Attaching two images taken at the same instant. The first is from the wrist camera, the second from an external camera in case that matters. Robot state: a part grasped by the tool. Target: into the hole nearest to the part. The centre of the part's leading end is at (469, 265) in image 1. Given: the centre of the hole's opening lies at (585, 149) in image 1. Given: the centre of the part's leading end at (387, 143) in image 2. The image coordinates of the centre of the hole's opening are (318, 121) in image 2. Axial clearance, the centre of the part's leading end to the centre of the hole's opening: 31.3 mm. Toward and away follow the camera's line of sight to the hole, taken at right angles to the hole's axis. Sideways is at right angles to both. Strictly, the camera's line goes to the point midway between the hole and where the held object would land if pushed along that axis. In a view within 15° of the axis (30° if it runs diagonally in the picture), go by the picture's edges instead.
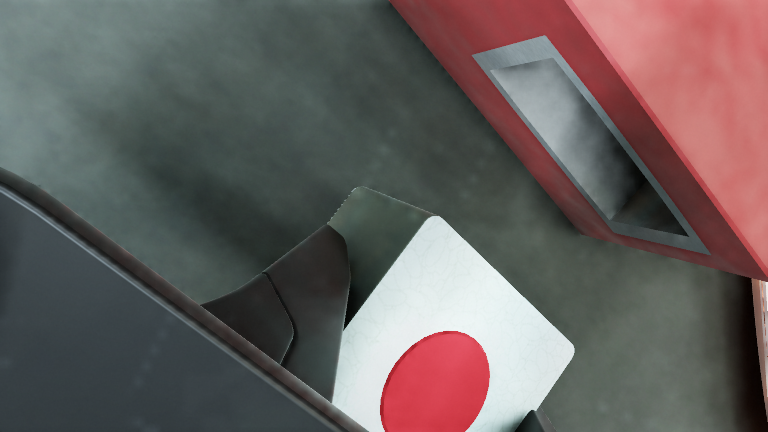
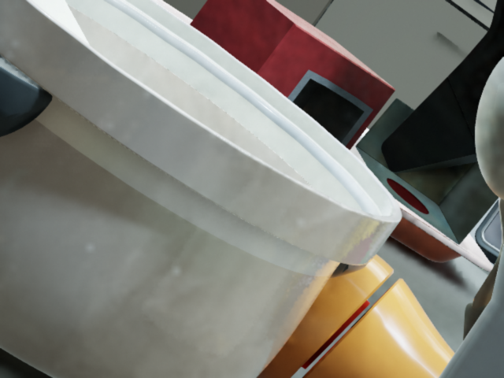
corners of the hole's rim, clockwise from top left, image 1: (488, 70), (554, 57), (691, 237), (608, 220)
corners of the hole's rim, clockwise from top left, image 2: (311, 77), (365, 110), (325, 163), (269, 132)
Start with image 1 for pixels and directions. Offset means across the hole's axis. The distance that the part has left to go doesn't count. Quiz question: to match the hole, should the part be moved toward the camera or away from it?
Away from it
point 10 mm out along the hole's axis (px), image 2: (336, 136)
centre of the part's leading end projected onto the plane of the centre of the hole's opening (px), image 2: (328, 94)
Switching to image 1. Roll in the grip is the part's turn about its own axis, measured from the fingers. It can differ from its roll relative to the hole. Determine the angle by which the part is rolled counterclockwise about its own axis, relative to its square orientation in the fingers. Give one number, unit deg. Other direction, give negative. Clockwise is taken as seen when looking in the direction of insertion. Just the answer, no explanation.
-14
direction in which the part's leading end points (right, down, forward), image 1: [0.60, -0.79, 0.14]
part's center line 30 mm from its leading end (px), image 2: (453, 190)
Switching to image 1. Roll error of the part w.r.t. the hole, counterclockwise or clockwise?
clockwise
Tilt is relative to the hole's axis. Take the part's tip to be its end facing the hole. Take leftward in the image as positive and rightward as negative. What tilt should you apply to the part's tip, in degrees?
-8°
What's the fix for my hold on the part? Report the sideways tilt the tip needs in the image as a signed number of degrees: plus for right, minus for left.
8°
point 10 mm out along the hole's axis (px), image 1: (547, 188)
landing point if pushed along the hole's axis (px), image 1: (602, 129)
